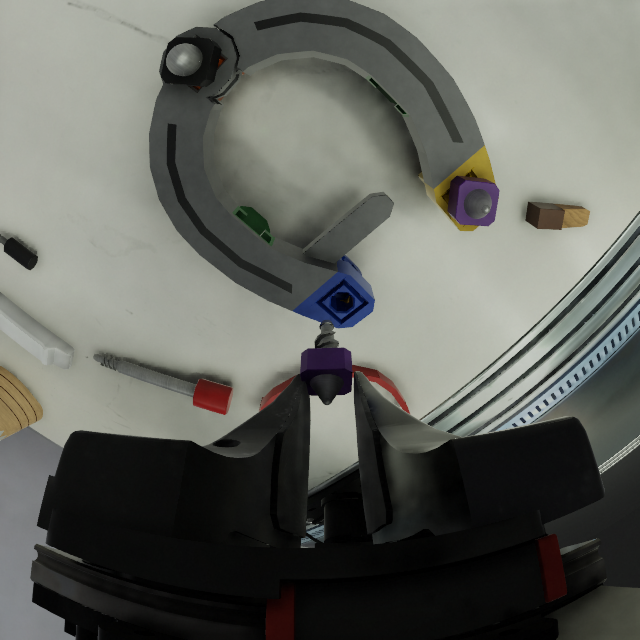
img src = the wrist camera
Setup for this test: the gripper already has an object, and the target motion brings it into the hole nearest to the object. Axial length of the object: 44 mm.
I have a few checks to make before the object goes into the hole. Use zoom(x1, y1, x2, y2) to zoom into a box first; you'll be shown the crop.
zoom(270, 260, 390, 380)
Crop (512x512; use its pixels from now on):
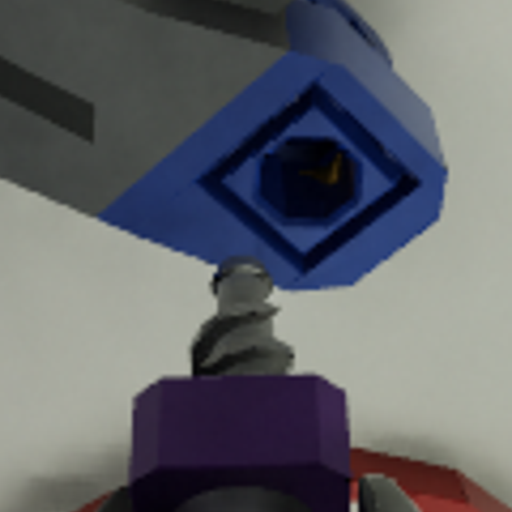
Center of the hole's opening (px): (308, 182)
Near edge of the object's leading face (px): (239, 249)
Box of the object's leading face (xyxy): [214, 249, 269, 286]
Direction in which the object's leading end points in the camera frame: [0.01, -0.73, 0.68]
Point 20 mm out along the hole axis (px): (317, 277)
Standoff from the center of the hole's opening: 18.2 mm
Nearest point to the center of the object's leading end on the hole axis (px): (316, 268)
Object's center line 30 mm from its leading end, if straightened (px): (244, 449)
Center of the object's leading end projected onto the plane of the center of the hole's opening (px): (239, 182)
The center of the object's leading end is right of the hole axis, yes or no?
No
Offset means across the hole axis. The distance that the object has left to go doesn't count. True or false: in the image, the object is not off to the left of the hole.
False
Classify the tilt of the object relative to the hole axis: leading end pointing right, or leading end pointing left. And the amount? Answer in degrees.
Right, 1°
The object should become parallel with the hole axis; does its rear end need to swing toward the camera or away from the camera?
Toward
